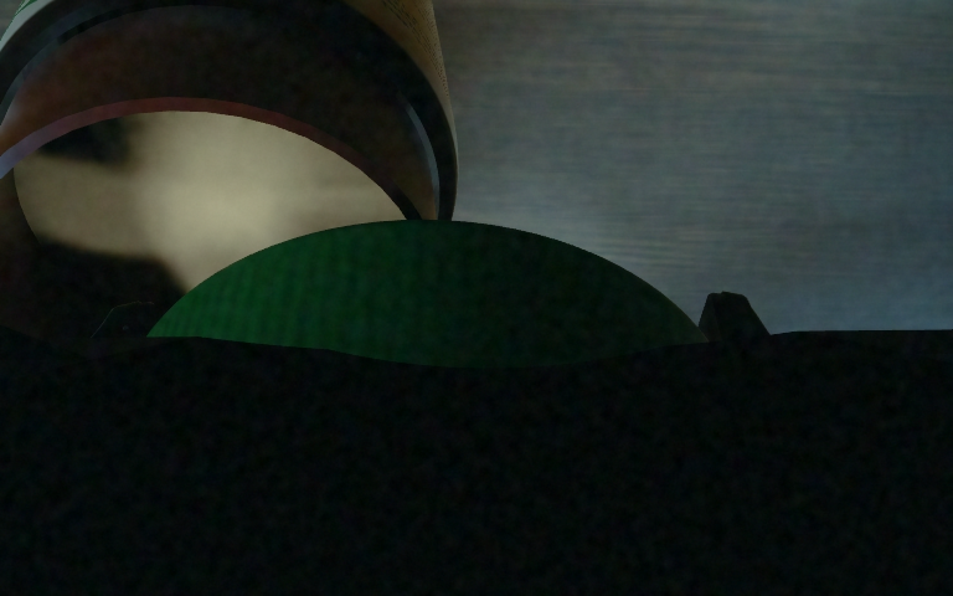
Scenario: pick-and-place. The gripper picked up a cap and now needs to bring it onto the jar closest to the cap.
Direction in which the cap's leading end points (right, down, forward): [-0.01, -0.65, 0.76]
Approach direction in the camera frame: [-0.10, -0.66, 0.74]
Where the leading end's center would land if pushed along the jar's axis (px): (418, 316)
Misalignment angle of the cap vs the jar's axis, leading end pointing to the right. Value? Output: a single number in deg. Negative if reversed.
+5
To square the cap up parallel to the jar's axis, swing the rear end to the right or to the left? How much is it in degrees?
5 degrees right
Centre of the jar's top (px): (208, 306)
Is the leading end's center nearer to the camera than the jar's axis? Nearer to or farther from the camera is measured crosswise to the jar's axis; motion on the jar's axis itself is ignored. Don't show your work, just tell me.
No
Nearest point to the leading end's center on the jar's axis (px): (186, 460)
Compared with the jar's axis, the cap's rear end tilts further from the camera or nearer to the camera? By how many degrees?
1 degree nearer
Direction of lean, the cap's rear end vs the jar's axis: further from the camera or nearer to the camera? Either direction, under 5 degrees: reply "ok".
ok
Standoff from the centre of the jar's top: 24.7 mm
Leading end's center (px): (431, 466)
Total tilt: 5 degrees
